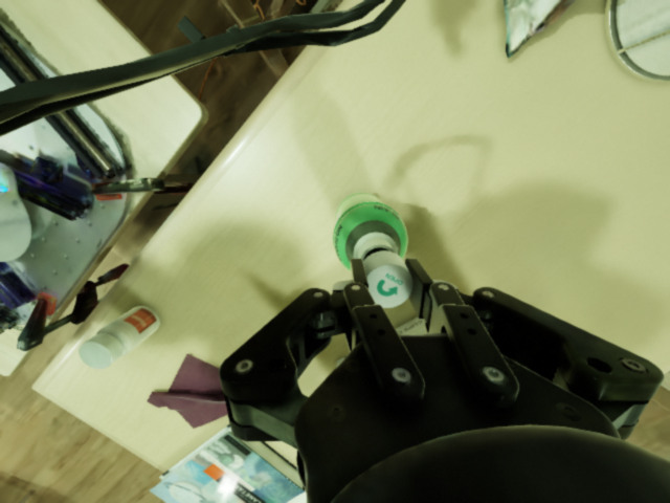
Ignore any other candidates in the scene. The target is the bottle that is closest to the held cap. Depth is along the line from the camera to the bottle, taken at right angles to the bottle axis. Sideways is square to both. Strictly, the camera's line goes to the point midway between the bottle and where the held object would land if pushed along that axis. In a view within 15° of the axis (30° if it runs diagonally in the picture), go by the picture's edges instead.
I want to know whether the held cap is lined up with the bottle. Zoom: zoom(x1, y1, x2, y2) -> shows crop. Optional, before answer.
zoom(340, 200, 450, 310)
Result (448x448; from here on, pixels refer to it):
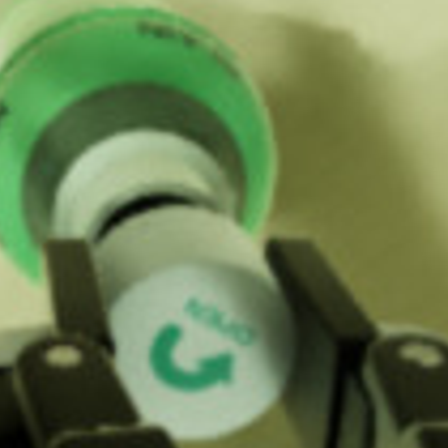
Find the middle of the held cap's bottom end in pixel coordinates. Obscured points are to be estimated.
(172, 293)
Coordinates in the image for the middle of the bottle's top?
(158, 255)
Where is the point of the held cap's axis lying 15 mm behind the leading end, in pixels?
(189, 336)
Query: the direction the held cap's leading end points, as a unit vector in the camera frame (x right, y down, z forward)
[0.01, -0.35, 0.94]
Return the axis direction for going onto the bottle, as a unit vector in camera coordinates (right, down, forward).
[0.03, -0.29, 0.96]
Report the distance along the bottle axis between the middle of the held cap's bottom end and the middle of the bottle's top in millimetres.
1.3 mm
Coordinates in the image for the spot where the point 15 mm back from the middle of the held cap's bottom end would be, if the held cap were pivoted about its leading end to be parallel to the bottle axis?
(187, 330)
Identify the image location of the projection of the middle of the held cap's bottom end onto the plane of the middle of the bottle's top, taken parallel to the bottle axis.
(171, 291)
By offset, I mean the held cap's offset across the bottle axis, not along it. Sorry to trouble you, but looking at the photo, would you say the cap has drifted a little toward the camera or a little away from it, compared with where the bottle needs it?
away
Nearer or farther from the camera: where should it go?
nearer
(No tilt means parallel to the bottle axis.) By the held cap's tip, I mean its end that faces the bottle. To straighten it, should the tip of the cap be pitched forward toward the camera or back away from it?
The tip should be pitched back away from the camera.
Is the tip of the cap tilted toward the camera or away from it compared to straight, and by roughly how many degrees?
Toward the camera, 4°
